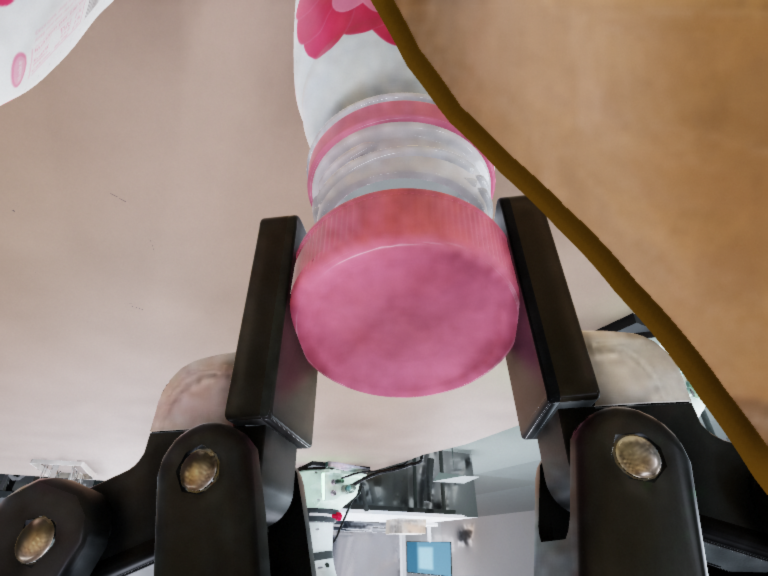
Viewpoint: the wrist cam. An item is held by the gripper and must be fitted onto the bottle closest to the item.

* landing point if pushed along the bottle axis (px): [401, 234]
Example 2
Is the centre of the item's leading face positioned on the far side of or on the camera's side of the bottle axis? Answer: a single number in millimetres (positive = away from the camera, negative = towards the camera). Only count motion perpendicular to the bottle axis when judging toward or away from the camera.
0
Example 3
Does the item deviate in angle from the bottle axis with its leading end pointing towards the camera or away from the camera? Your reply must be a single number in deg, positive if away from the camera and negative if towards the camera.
+15
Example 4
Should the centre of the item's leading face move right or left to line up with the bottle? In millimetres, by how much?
0 mm
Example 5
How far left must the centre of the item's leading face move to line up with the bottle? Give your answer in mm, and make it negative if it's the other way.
0
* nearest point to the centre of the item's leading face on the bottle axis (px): [404, 287]
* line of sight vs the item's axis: 42 degrees
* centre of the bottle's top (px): [402, 236]
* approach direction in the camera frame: [0.00, -0.84, 0.54]
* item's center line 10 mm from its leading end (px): [404, 325]
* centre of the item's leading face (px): [403, 286]
